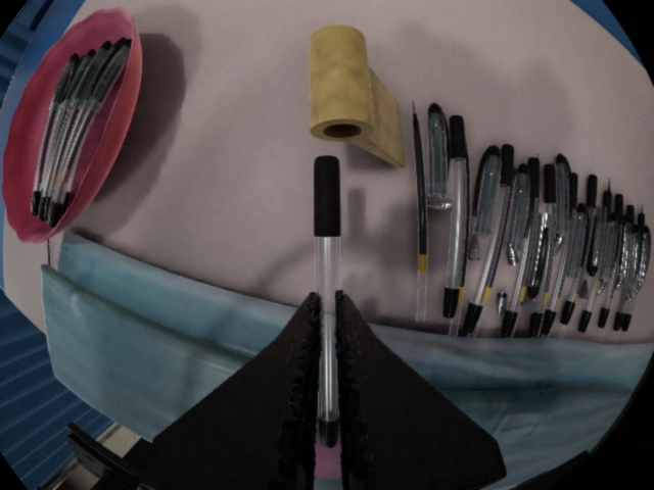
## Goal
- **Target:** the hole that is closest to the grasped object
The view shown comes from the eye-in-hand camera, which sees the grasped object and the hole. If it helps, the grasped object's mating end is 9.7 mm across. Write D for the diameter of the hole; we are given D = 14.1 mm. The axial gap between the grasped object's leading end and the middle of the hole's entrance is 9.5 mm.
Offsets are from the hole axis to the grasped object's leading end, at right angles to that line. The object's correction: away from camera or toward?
Toward the camera.
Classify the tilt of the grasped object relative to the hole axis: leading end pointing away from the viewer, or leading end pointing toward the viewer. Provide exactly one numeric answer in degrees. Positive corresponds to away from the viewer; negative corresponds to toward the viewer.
-0.2
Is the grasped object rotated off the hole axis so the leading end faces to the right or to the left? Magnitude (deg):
right, 1.2°
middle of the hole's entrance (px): (342, 131)
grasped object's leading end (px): (326, 158)
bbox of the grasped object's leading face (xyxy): [314, 154, 339, 161]
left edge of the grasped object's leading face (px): (314, 158)
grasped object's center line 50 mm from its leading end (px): (327, 295)
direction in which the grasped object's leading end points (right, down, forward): [-0.01, -1.00, -0.06]
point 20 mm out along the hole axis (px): (344, 184)
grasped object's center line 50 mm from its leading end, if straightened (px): (330, 295)
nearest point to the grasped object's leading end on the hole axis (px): (343, 156)
